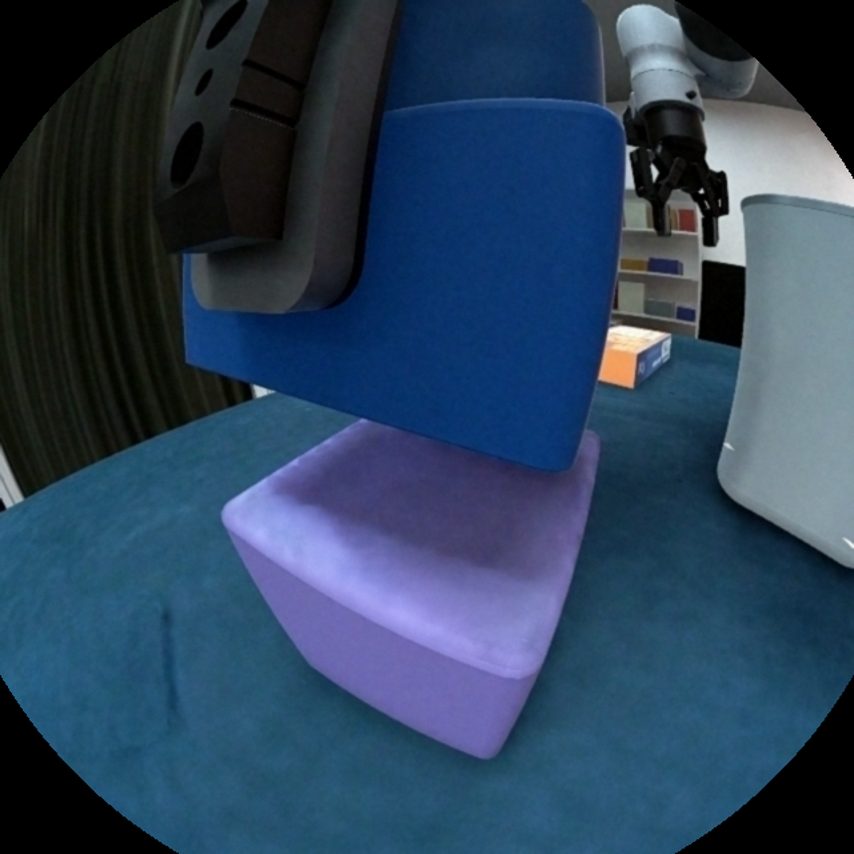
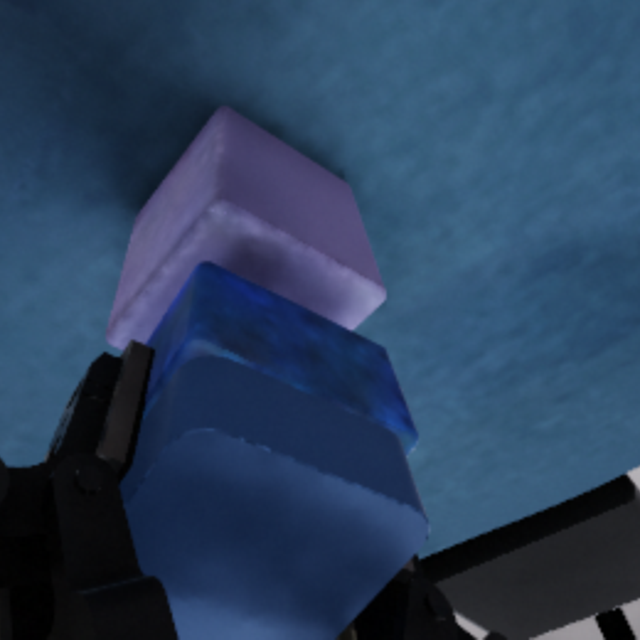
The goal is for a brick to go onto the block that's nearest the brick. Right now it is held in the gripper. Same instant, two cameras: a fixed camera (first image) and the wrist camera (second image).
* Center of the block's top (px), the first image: (425, 467)
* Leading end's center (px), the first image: (414, 357)
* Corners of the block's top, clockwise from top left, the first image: (216, 504), (390, 398), (599, 428), (532, 666)
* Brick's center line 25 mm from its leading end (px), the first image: (427, 228)
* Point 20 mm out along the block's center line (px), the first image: (417, 379)
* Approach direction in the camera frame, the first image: [0.08, 0.91, 0.42]
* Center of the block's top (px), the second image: (246, 322)
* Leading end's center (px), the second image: (243, 385)
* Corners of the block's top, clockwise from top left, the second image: (218, 205), (389, 300), (267, 411), (103, 345)
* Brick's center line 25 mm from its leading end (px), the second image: (244, 457)
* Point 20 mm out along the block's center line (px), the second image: (247, 372)
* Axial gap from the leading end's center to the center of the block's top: 24.2 mm
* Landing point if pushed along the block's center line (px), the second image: (242, 323)
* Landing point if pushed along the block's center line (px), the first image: (424, 464)
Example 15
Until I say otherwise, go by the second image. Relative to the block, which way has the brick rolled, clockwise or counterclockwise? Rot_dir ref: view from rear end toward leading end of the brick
Counterclockwise
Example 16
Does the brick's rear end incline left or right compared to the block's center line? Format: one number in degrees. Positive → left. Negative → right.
0
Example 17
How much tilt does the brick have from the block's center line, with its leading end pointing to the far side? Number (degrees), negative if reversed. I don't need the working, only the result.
10
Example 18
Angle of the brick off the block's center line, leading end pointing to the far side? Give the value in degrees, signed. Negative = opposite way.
10
